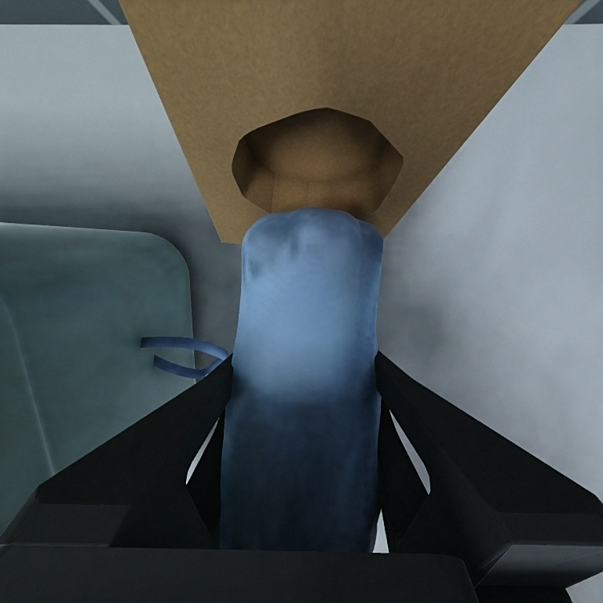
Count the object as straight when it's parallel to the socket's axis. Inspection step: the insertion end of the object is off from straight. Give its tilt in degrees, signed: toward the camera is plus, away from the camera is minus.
10°
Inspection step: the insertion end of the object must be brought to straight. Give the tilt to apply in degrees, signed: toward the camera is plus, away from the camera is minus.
-10°
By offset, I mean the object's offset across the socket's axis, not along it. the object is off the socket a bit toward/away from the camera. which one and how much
away, 17.2 mm
